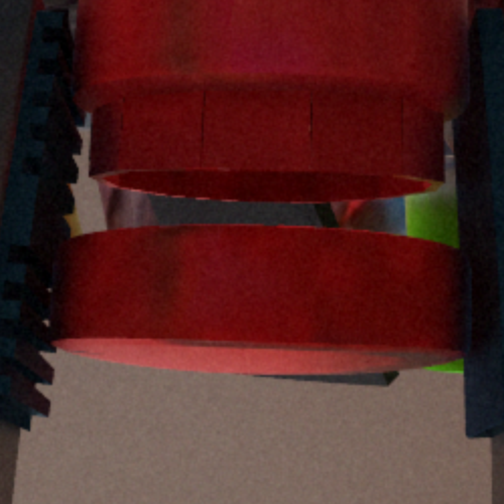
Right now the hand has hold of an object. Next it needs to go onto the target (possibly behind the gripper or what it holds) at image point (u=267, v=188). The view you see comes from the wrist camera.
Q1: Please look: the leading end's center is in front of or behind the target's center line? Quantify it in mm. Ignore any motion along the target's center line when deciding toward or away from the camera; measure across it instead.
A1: Unclear from this view: somewhere between 4.0 mm in front and 7.0 mm behind. I'd look again from closer, or from another side.
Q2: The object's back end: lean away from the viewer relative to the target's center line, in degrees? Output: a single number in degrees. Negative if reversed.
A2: -8.6
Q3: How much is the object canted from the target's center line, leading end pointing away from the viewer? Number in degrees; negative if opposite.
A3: 8.6
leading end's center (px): (262, 263)
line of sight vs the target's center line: 84.5°
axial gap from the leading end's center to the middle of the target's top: 9.0 mm
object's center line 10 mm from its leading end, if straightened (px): (259, 346)
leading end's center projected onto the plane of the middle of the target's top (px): (264, 188)
